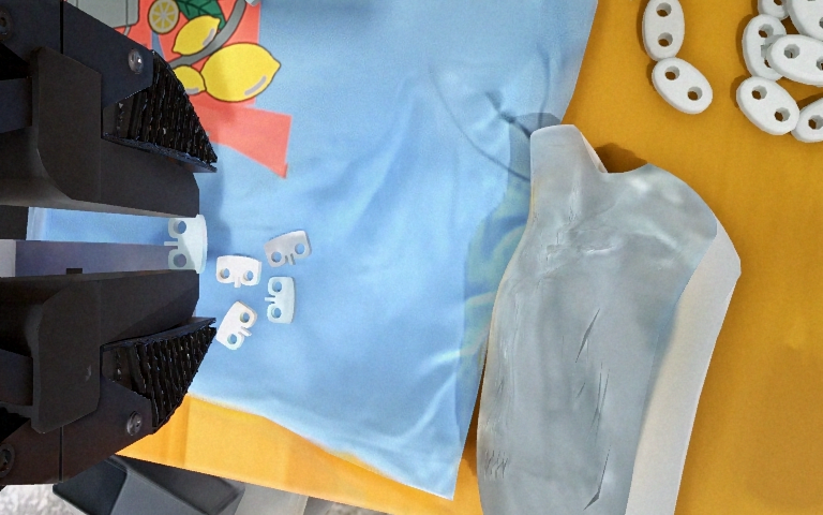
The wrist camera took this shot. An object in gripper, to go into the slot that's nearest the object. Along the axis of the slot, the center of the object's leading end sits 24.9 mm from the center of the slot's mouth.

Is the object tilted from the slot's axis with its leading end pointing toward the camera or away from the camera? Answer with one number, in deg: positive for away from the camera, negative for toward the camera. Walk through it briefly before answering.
If it were straight, the object would be seen about 56° from end-on
It's seen about 63° from end-on
Its back end leans 63 - 56 = 7° away from the camera, so its leading end points toward the camera
Answer: -7
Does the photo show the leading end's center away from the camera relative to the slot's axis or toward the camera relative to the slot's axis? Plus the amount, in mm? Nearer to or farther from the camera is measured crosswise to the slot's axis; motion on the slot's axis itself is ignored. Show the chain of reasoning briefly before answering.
Leading end at (166, 243), slot at (73, 303)
Gap along the axis ≈ 24.9 mm
Pushed straight in, it lands at (96, 242)
Its miss has a component of 19.6 px away from the camera
Scale that way ≈ 2.31 px/mm
Offset = 19.6 / 2.31 = 8.5 mm
Answer: away, 8.5 mm
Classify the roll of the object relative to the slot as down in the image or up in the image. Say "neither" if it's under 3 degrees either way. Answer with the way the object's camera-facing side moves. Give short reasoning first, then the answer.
Across its leading end, its midline runs from (166, 265) to (166, 221)
Matched to the slot, that would run from (166, 265) to (167, 221)
So it's rolled about 1° down in the image
Answer: neither
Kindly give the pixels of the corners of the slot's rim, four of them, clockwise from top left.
(66, 268), (82, 267), (81, 337), (64, 340)
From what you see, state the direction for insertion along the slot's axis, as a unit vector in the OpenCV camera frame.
[-0.98, -0.02, 0.22]
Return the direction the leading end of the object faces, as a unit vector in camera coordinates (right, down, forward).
[-0.99, -0.01, 0.11]
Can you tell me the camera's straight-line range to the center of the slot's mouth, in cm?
22.0 cm
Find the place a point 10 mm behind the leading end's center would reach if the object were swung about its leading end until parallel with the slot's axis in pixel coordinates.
(196, 244)
